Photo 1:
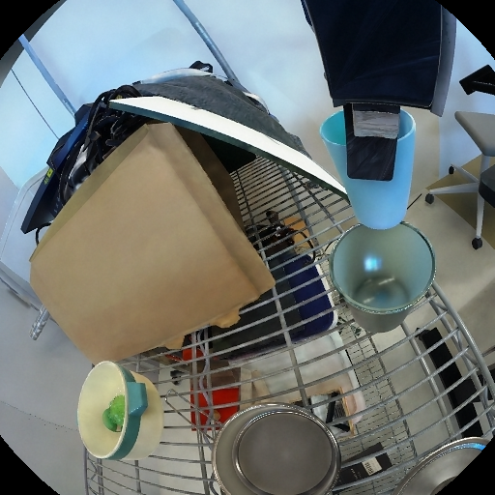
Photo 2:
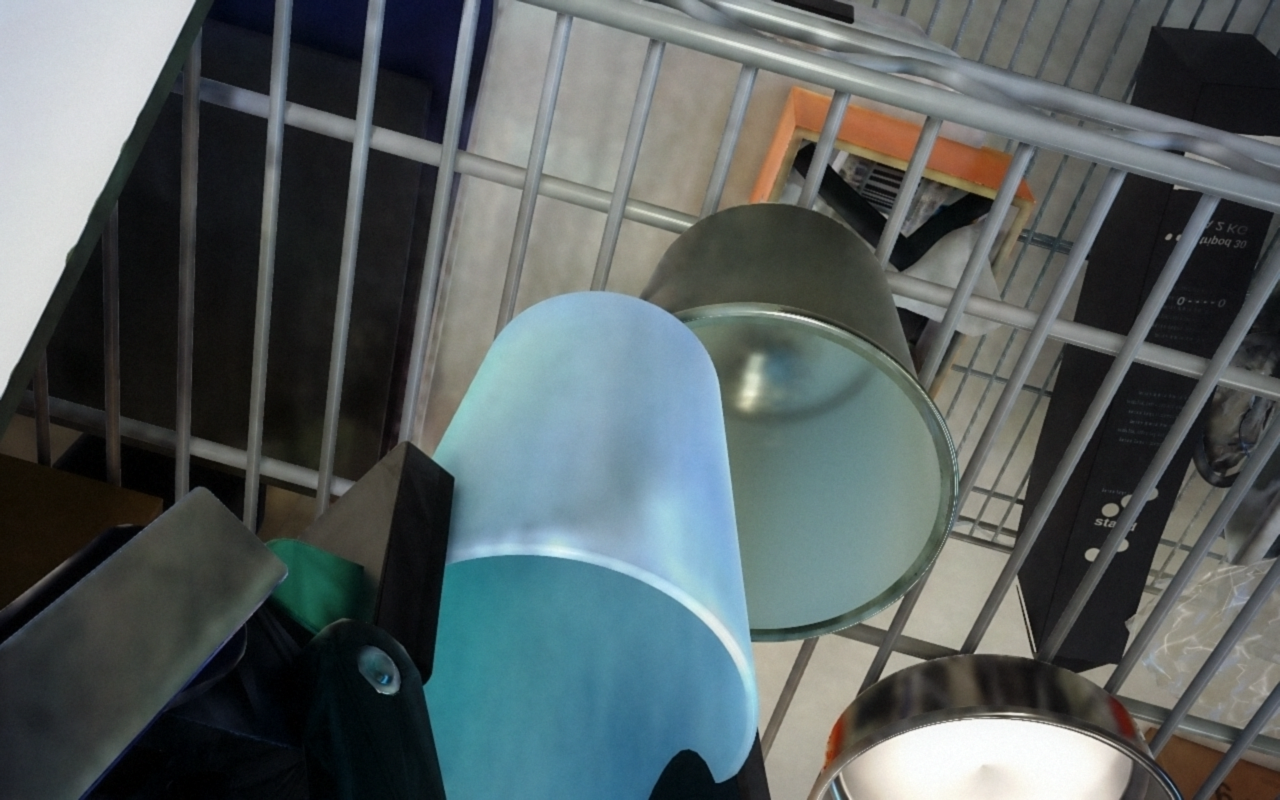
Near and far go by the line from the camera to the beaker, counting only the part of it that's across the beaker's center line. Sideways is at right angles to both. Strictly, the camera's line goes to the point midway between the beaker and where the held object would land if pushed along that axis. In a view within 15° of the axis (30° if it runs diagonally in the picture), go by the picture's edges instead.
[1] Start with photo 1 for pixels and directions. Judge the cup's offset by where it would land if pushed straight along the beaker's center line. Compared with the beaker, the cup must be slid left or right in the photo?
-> Right

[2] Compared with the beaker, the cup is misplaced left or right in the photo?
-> Left

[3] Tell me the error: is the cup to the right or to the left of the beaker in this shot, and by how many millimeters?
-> To the left, 1 millimeter

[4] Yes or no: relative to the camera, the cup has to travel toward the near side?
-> Yes

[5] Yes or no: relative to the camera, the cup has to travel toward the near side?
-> Yes

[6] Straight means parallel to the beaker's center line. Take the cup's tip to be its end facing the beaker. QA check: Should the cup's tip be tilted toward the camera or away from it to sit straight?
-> The tip should be tilted 5° toward the camera.

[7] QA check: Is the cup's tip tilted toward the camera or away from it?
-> The tip is tilted 5° away from the camera.
